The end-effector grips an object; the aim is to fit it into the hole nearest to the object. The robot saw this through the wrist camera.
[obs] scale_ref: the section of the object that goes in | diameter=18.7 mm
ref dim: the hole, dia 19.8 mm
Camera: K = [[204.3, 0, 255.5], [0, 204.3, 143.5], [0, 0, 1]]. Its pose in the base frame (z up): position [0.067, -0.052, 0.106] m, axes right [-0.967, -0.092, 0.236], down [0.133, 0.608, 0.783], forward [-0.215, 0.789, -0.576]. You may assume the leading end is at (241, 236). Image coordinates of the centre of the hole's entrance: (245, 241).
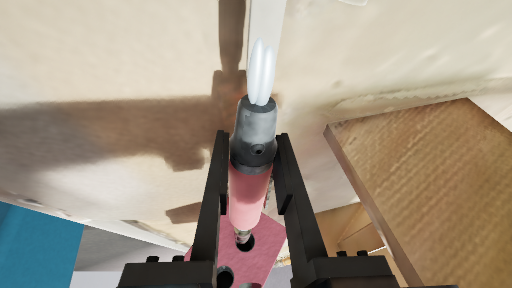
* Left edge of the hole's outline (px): (236, 241)
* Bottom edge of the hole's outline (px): (244, 251)
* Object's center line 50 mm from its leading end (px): (244, 214)
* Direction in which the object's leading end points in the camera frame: [-0.10, 0.70, 0.70]

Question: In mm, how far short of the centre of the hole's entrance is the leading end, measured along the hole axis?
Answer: Can't tell exactly from nearly end-on: roughly 3 to 29 mm. A side view would help.
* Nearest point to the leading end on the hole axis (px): (245, 239)
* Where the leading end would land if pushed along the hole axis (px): (241, 238)
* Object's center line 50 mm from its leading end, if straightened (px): (243, 222)

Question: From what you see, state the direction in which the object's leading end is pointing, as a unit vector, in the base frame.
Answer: [0.04, 0.99, 0.12]

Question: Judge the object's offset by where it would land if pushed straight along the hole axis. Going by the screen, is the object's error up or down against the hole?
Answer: The error is up on the screen.

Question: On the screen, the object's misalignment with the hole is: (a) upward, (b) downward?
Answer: (a) upward

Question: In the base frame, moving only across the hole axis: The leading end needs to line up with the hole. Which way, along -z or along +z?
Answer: +z

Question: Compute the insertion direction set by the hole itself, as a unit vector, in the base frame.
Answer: [0.00, 1.00, 0.00]

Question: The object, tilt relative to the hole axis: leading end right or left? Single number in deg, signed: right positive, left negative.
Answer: -0.4

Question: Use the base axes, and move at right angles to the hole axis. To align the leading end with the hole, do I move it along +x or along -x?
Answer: -x

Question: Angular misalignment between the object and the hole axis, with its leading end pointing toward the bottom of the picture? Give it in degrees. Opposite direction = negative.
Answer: 7.4

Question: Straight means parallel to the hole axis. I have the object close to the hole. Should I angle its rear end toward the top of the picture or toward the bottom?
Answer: Bottom
